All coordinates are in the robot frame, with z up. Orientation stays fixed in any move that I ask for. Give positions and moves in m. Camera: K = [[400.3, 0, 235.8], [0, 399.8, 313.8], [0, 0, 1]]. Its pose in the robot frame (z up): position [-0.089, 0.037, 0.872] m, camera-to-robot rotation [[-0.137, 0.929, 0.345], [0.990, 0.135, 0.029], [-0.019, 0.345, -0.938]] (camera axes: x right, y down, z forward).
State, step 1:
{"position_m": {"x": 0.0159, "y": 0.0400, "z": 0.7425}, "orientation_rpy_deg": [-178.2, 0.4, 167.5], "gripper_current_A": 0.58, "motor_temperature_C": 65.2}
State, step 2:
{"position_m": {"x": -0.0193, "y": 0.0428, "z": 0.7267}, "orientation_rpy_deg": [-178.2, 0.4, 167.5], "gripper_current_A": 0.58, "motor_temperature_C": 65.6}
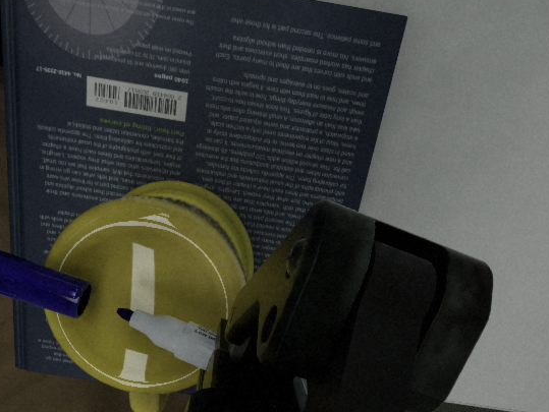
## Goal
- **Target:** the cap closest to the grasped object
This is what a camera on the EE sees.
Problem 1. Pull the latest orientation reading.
[-178.2, 0.4, 167.5]
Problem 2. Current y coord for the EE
0.0428 m
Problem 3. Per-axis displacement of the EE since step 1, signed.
{"x": -0.0352, "y": 0.0028, "z": -0.0158}
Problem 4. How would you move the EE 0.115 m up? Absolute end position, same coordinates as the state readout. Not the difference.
{"x": -0.0193, "y": 0.0428, "z": 0.8417}
